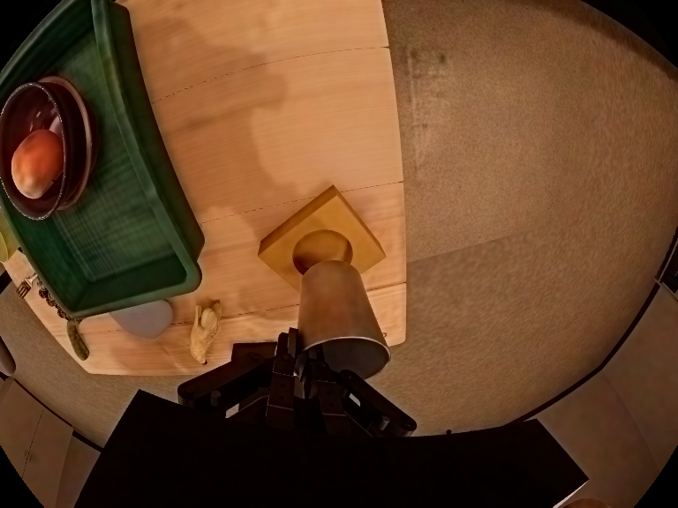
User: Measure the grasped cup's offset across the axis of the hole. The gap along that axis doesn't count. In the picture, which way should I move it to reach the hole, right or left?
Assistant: left
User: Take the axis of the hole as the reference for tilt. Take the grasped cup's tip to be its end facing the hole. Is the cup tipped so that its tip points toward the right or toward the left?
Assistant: Its tip points toward the right.
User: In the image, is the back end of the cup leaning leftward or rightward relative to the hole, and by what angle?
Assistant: Leftward, 2°
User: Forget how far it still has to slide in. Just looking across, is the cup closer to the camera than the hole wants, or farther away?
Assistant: farther away
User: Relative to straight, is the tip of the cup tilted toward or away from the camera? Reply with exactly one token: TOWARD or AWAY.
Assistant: TOWARD
